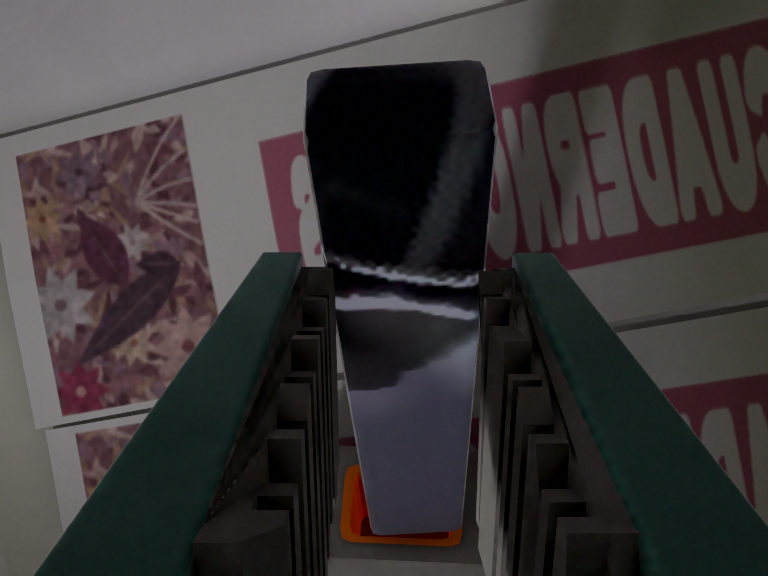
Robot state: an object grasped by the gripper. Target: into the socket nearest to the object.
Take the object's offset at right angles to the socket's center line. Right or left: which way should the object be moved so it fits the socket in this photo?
left
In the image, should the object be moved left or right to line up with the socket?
Left
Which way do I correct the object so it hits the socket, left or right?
left
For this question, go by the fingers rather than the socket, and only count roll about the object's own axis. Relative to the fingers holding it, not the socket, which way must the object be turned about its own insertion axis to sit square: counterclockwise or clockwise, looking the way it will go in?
Clockwise
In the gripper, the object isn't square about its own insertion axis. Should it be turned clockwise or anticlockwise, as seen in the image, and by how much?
clockwise, 3°
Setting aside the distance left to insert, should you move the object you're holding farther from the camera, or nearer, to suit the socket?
Farther
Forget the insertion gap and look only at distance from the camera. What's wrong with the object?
Too close to the camera.
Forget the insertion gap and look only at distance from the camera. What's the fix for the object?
Move it away from the camera.
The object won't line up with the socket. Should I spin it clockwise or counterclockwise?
Spin it 5° clockwise.
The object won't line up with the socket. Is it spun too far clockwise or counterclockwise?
It's spun 5° too far counterclockwise.
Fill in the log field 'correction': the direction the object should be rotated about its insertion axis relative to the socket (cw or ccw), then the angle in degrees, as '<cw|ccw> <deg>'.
cw 5
